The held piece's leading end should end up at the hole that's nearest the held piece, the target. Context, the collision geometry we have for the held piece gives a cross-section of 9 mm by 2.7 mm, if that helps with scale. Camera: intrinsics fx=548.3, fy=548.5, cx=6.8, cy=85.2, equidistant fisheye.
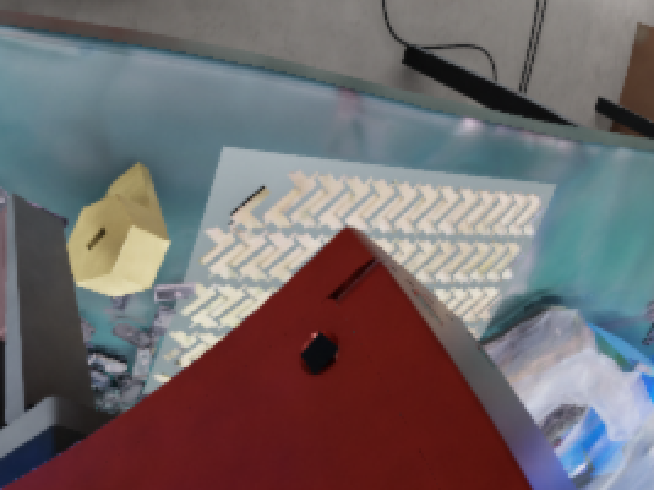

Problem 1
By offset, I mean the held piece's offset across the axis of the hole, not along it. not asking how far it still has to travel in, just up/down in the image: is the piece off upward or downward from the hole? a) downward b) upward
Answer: a
